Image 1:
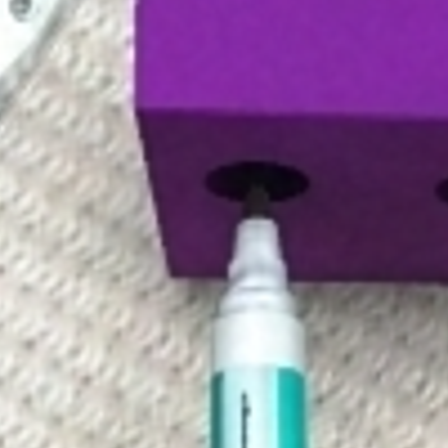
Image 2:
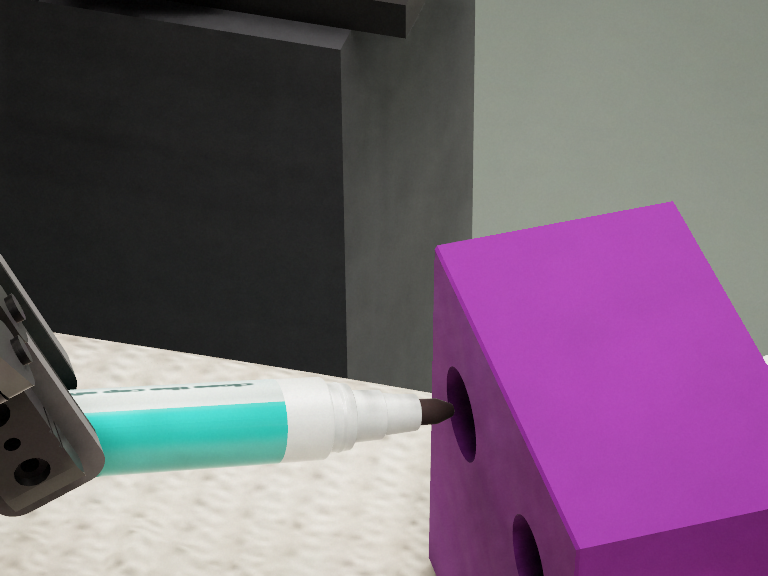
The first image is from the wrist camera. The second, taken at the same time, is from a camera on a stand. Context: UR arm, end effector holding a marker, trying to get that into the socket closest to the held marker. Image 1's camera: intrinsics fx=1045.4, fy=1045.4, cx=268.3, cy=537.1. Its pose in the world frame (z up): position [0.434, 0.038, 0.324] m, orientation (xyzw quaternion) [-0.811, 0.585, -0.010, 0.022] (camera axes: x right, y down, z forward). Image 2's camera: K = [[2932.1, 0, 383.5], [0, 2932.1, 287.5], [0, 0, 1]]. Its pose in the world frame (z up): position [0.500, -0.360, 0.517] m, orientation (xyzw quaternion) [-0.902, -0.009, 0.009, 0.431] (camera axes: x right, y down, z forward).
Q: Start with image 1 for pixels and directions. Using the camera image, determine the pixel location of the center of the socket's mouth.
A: (256, 183)

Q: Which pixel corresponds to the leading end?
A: (257, 188)

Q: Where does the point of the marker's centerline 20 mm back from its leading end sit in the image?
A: (257, 293)

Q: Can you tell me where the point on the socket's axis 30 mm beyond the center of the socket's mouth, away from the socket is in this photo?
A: (254, 351)

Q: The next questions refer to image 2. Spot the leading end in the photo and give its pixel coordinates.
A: (453, 410)

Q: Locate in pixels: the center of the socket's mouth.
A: (461, 414)

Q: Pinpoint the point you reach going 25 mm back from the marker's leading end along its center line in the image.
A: (330, 417)

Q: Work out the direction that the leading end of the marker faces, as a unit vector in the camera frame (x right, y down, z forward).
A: [0.94, -0.04, 0.34]

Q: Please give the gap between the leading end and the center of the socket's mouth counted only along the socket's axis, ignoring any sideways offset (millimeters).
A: 1.7 mm

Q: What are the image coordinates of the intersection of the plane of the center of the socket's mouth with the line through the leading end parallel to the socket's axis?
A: (461, 408)

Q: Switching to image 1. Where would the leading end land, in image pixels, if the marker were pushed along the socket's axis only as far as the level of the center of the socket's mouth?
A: (257, 179)

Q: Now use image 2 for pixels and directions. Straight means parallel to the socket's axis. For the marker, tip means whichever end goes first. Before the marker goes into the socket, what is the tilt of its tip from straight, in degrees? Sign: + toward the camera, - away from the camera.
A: -8°

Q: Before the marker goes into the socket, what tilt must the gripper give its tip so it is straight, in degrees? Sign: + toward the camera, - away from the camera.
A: +8°

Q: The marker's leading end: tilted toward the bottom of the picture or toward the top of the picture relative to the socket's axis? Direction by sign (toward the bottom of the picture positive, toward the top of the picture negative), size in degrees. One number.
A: 7

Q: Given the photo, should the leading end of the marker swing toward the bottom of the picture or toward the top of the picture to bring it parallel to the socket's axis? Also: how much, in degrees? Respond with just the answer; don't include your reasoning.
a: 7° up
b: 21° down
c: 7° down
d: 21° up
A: a

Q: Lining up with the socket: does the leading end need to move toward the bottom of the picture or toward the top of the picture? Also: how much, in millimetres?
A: Down, 1.2 mm

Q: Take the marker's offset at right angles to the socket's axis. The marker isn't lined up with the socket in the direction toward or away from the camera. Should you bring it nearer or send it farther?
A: Farther
